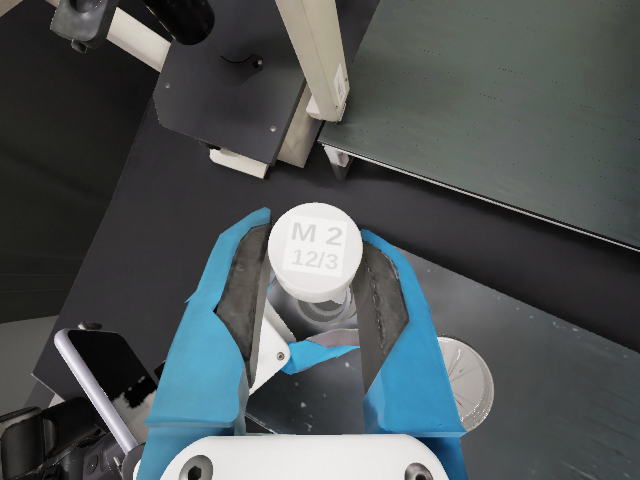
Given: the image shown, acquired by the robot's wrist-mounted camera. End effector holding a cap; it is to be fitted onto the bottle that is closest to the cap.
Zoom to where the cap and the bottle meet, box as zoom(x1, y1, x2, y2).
zoom(190, 190, 420, 420)
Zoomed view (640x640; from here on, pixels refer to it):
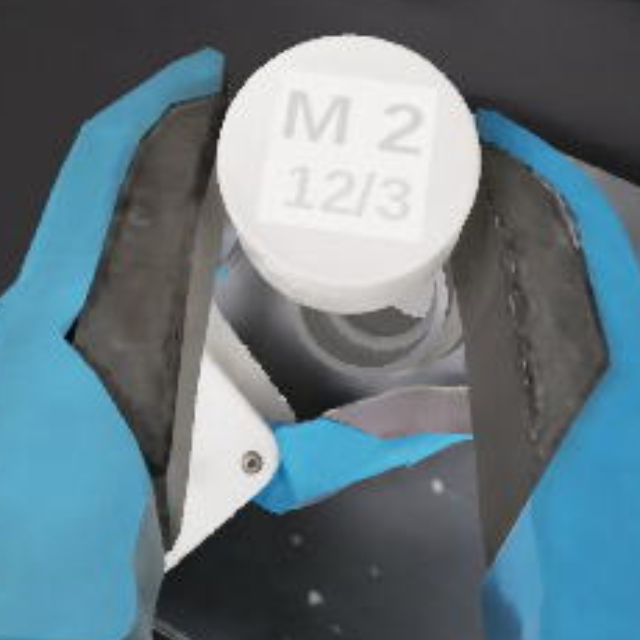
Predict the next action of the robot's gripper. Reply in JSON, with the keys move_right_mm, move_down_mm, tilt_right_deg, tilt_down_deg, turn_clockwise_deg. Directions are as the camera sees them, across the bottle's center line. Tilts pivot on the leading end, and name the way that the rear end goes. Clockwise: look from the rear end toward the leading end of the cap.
{"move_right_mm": -2.0, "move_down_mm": 20.7, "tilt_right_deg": -10, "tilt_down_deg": 13, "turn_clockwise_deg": 0}
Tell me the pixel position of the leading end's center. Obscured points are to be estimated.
(348, 196)
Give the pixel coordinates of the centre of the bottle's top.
(366, 295)
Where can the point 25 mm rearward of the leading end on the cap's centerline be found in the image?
(349, 156)
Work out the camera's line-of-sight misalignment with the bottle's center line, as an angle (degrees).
10.8°
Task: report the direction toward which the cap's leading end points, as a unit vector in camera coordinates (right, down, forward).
[-0.02, 0.31, 0.95]
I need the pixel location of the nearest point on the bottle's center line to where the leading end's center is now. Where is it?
(337, 313)
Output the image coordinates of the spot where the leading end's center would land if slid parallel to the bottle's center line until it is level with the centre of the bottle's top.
(375, 200)
